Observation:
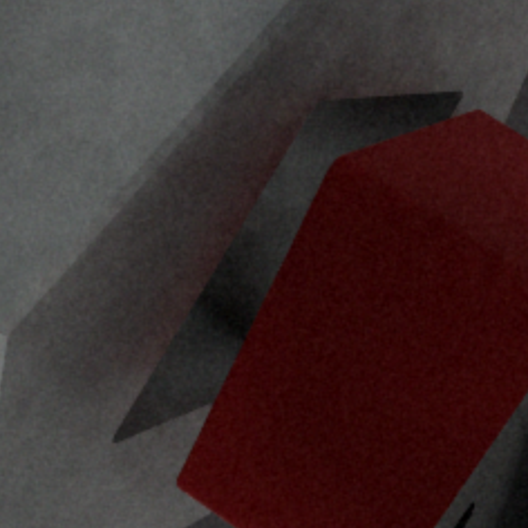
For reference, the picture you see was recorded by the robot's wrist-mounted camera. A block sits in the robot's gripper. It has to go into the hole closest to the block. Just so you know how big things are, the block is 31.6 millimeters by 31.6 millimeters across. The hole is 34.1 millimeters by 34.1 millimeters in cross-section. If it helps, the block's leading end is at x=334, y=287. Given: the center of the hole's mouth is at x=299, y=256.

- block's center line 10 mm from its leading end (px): x=431, y=351

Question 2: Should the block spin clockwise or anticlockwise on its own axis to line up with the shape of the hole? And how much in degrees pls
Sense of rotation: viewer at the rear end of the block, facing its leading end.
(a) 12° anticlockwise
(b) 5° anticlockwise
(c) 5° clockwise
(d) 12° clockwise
c
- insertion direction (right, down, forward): [-0.78, -0.61, 0.14]

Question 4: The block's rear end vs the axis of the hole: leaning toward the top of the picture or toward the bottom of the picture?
up

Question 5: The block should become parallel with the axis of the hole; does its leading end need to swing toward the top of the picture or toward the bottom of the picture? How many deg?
4° up
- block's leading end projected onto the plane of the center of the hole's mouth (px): x=287, y=250
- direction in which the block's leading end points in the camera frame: [-0.83, -0.54, 0.15]

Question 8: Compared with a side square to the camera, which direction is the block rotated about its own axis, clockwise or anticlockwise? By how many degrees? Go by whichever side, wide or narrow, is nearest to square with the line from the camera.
24° anticlockwise
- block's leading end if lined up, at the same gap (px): x=345, y=292
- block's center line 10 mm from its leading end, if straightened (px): x=425, y=358

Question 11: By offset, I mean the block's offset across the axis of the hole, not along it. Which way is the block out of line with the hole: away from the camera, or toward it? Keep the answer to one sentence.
It is out of line toward the camera.
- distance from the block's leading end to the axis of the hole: 4 mm
